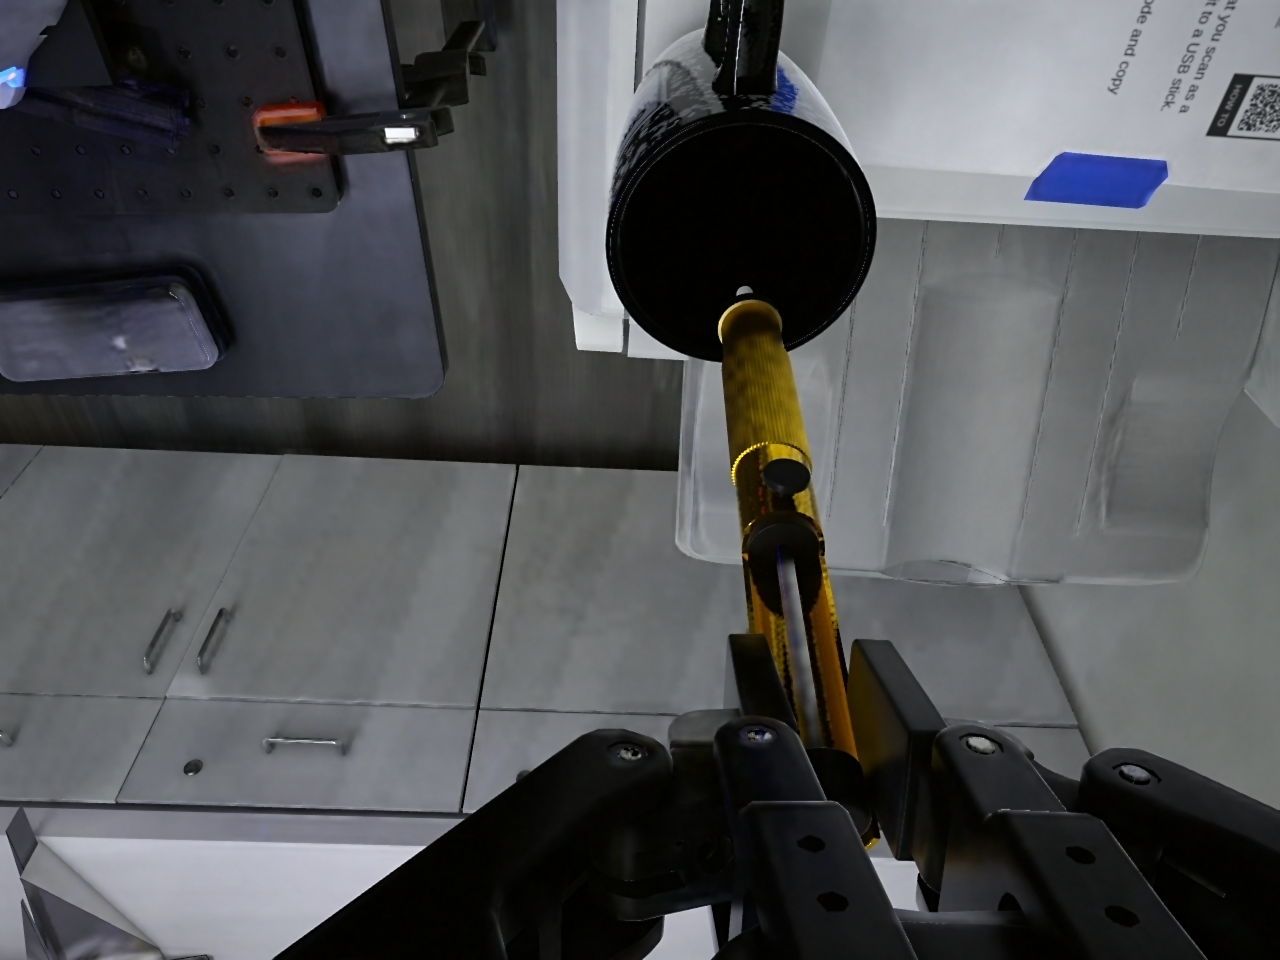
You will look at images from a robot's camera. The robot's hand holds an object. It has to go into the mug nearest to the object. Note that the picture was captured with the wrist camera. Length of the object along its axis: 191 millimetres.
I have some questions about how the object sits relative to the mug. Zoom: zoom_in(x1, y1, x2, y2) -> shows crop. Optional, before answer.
zoom_in(530, 0, 1000, 470)
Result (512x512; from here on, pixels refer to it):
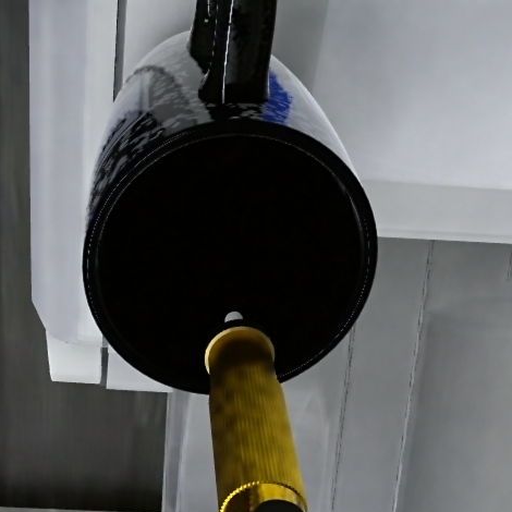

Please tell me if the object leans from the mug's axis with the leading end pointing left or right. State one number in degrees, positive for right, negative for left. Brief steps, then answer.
Leading end at x=233, y=319
50 mm back along its center line: x=247, y=407
If it were straight, that would be at x=248, y=410
The difference has a component of 0.9 px left
At about 3.82 px/mm, that's 0.9 / 3.82 = 0.2 mm
Its tail end leans asin(0.2 / 50) = 0° that way
=> 0

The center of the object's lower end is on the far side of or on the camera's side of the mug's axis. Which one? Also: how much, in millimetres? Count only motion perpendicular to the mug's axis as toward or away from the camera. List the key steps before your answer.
Leading end at x=233, y=319, mug at x=228, y=273
Gap along the axis ≈ 2.0 mm
Pushed straight in, it lands at x=233, y=316
Its miss has a component of 42.9 px away from the camera
Scale that way ≈ 3.01 px/mm
Offset = 42.9 / 3.01 = 14.3 mm
=> Far side, 14.3 mm

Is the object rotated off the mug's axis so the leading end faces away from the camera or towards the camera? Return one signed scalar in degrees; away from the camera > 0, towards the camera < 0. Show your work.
Leading end at x=233, y=319
50 mm back along its center line: x=247, y=407
If it were straight, that would be at x=248, y=410
The difference has a component of 2.9 px towards the camera
At about 3.15 px/mm, that's 2.9 / 3.15 = 0.9 mm
Its tail end leans asin(0.9 / 50) = 1° that way, so its leading end points away from the camera
=> 1

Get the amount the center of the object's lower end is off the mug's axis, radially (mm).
14.3 mm

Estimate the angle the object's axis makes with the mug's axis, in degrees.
1°
